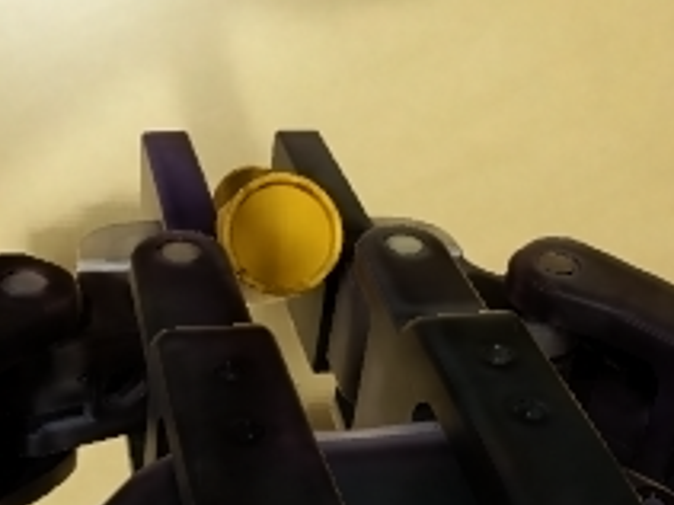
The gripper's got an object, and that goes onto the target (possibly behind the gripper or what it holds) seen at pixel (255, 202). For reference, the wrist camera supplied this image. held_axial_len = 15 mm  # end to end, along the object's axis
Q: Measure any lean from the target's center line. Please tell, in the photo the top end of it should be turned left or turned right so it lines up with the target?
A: left
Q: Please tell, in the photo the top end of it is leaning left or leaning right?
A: right
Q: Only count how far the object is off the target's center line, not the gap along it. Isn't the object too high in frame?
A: No
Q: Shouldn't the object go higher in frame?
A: Yes
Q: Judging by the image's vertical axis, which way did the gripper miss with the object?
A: Down
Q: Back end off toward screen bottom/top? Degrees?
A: Toward screen top, 6°
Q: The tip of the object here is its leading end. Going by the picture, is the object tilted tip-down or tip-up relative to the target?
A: tip-down
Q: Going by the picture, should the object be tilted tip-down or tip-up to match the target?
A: tip-up
